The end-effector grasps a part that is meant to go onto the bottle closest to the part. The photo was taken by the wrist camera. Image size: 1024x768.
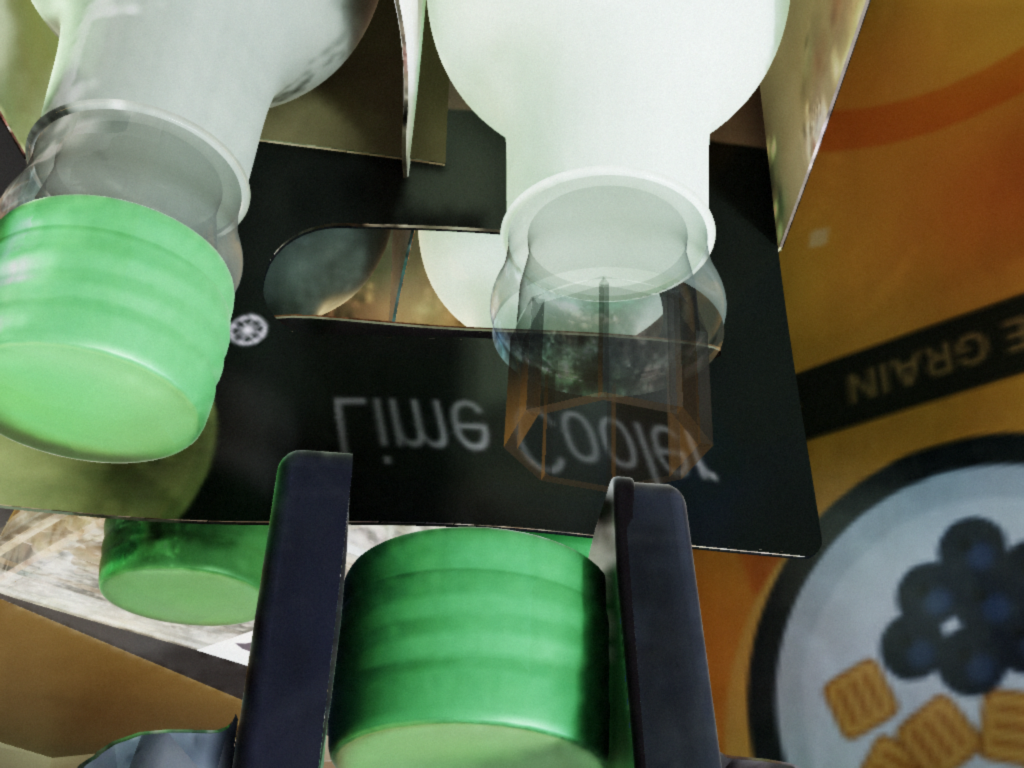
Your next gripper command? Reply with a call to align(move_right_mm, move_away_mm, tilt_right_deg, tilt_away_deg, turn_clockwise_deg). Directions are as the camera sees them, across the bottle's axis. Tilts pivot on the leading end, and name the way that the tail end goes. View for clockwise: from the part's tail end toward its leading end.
align(12.2, -1.1, -1, 5, 0)

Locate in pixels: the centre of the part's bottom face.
(479, 585)

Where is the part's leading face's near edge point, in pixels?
(474, 519)

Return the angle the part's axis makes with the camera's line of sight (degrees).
64°

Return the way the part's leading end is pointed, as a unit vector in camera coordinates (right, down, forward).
[0.03, -0.81, 0.59]

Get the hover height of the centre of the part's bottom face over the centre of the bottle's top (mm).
15 mm

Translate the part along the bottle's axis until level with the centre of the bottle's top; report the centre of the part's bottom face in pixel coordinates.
(488, 447)

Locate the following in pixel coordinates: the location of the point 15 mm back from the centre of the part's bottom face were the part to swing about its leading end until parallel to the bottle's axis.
(469, 745)
